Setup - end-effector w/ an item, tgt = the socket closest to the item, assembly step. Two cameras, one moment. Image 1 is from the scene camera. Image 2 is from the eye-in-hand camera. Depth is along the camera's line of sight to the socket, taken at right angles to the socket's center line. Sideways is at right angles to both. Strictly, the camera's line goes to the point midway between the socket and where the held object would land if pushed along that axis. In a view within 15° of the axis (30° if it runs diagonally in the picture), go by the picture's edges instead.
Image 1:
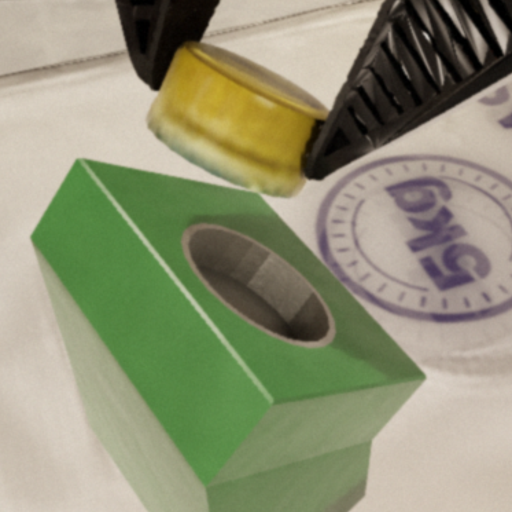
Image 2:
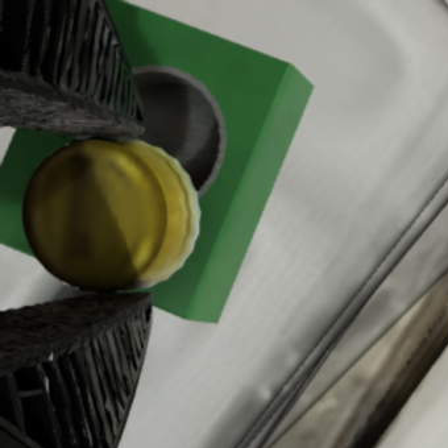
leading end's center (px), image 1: (225, 154)
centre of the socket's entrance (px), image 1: (261, 282)
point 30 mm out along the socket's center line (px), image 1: (364, 143)
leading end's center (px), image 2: (127, 214)
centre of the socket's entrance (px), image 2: (150, 141)
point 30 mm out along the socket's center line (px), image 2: (79, 105)
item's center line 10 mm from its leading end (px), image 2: (103, 215)
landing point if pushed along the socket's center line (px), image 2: (159, 225)
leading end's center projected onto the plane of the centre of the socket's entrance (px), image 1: (180, 222)
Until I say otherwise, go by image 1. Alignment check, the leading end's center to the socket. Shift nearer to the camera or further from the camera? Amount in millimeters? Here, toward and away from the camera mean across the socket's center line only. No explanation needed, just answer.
1.4 mm nearer
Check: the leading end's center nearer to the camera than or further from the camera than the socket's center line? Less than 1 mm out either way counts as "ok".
further
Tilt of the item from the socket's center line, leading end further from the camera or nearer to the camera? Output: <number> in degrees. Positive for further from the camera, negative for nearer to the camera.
-2
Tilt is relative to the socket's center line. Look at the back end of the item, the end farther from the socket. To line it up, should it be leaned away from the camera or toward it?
Toward it
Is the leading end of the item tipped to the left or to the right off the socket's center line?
right
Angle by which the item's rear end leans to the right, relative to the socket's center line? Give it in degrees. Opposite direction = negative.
-8
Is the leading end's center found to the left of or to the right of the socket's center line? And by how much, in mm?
17.3 mm left
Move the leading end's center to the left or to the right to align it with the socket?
right
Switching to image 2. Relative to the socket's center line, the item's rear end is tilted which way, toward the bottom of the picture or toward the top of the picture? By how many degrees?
8° down
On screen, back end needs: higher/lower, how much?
Higher, 8°
